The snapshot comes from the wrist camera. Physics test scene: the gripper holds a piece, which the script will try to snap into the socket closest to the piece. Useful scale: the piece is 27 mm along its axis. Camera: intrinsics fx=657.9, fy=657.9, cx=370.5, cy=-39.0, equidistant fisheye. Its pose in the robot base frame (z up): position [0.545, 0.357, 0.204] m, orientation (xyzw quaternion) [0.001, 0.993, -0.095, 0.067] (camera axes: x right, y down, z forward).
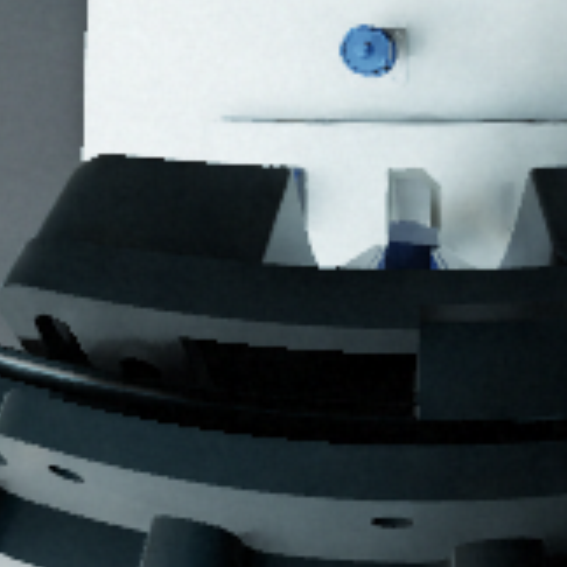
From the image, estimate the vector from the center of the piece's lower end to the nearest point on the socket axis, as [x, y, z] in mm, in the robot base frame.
[-0.2, -9.5, 0.0]

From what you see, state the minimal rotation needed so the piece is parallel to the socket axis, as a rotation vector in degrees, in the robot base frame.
[4, 4, 0]

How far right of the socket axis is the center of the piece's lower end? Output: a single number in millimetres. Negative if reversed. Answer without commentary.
-0.3

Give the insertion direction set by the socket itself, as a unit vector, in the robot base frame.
[0.00, 0.00, -1.00]

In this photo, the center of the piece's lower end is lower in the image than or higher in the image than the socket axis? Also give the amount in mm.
lower, 9.5 mm

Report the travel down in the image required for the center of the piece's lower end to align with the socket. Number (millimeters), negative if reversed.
-9.5

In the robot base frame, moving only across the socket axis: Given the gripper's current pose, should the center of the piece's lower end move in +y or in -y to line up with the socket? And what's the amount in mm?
-y, 9.5 mm

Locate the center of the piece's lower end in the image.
[408, 250]

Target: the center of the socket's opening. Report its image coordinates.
[412, 208]

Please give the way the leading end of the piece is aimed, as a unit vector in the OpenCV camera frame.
[0.06, 0.12, 0.99]

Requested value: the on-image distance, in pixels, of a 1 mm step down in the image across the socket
3.4

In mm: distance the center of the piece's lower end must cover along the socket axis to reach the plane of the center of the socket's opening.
Can't tell exactly when looking along the axis: roughly 0 to 20 mm. A look from the side would settle it.

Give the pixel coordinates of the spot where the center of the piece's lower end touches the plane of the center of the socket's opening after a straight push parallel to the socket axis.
[411, 240]
